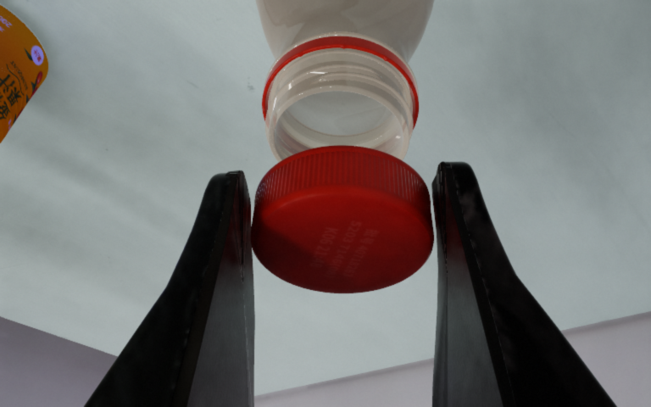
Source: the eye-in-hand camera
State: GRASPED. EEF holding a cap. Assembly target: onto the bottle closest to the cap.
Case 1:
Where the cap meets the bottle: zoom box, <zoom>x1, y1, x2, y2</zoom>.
<zoom>180, 0, 490, 310</zoom>
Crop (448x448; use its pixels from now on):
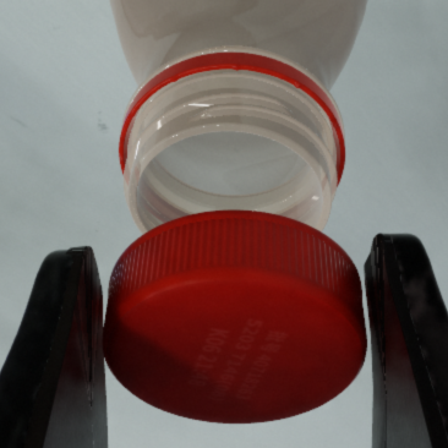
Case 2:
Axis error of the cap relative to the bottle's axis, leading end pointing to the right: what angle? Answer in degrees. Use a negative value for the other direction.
-1
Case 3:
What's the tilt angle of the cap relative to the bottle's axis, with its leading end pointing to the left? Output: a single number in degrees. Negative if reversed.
+1
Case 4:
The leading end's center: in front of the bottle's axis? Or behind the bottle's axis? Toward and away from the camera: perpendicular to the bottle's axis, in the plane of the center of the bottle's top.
Behind
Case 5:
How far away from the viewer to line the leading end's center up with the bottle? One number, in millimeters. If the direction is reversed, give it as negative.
-5.6
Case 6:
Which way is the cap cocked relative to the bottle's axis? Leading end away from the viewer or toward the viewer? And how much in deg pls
1° away
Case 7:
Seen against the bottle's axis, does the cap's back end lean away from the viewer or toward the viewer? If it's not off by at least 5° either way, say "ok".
ok
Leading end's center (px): [234, 301]
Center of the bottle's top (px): [228, 207]
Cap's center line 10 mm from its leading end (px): [233, 352]
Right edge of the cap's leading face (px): [359, 304]
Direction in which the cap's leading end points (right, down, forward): [0.03, -0.77, 0.64]
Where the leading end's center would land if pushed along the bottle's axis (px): [237, 230]
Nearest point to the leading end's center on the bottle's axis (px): [225, 278]
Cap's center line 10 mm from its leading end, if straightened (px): [232, 353]
